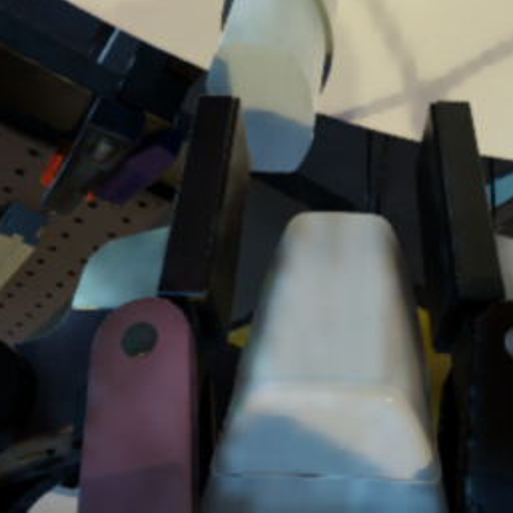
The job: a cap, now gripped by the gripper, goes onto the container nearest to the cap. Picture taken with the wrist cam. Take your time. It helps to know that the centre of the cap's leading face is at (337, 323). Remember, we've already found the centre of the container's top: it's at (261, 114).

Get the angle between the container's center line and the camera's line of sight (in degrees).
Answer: 44

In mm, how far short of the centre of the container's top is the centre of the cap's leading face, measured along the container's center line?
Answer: 42.1 mm

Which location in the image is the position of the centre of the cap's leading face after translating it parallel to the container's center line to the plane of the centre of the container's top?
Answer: (347, 158)

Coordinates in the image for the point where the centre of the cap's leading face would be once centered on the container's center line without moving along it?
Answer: (223, 280)

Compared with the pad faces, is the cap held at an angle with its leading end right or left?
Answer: Right

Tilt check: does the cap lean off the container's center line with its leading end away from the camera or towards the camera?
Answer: Away

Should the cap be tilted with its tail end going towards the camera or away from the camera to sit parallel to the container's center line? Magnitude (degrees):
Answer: 28° away

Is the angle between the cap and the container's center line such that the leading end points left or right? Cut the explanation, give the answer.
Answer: Right

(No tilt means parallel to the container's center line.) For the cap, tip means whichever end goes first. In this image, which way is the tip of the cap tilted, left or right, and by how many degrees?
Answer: Right, 3 degrees

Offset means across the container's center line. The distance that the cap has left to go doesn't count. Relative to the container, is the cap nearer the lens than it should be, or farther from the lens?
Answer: Farther

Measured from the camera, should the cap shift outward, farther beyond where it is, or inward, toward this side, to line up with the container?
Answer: Inward
